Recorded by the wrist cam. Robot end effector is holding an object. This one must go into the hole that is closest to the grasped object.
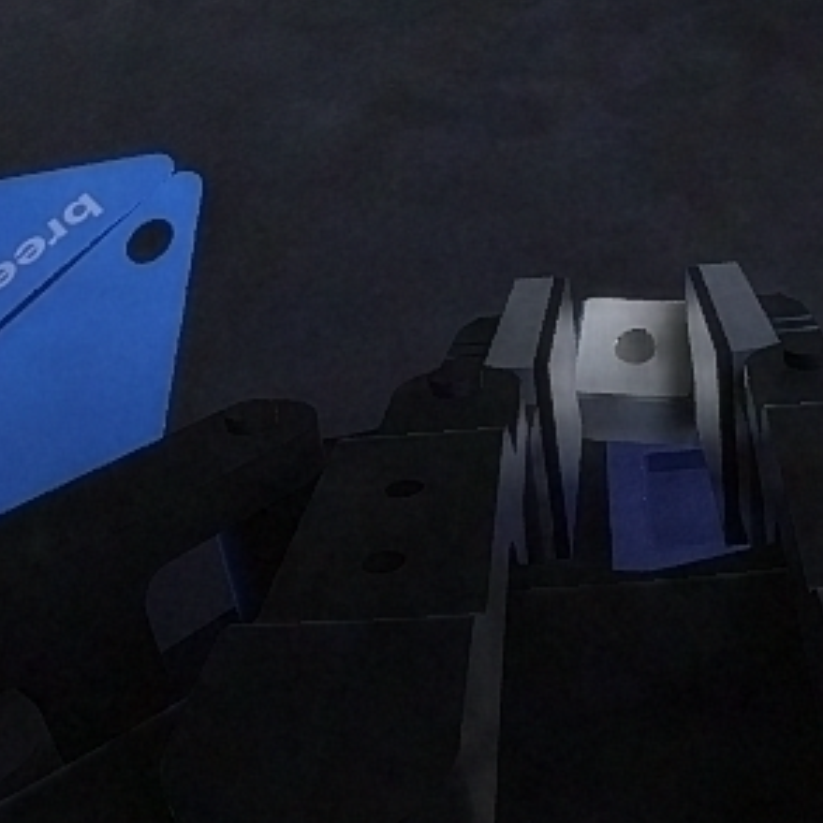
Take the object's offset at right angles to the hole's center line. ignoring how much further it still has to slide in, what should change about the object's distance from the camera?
make it closer
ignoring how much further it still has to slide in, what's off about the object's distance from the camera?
it's too far
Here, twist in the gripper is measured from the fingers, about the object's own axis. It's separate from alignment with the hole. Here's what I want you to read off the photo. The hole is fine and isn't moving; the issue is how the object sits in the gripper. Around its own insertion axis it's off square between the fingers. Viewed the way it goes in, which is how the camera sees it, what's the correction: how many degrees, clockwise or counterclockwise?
9 degrees counterclockwise
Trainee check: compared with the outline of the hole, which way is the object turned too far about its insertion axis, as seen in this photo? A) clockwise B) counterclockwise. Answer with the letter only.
A
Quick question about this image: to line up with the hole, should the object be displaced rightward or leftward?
It should be displaced rightward.
